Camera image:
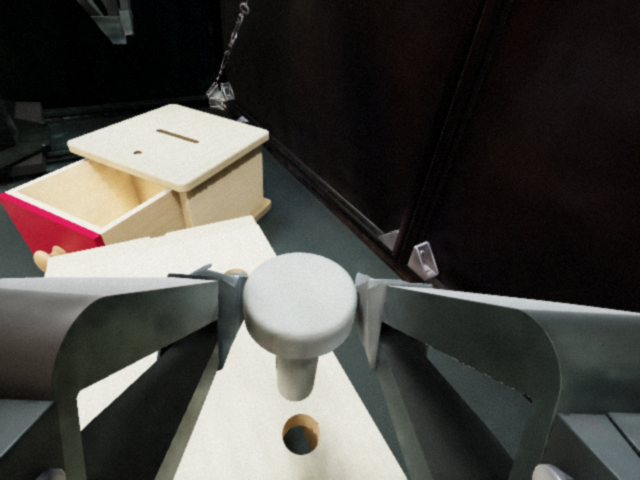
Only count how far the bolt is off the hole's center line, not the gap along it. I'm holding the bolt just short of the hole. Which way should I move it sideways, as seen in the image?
Right.
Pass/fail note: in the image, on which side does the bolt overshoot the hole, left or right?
Left
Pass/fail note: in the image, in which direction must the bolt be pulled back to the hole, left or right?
Right
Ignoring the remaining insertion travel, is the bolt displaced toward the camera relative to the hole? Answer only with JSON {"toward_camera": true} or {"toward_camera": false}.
{"toward_camera": false}
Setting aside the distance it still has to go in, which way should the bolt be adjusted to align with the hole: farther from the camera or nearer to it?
Nearer
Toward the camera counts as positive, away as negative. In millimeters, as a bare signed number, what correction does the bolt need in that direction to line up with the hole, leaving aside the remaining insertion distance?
10
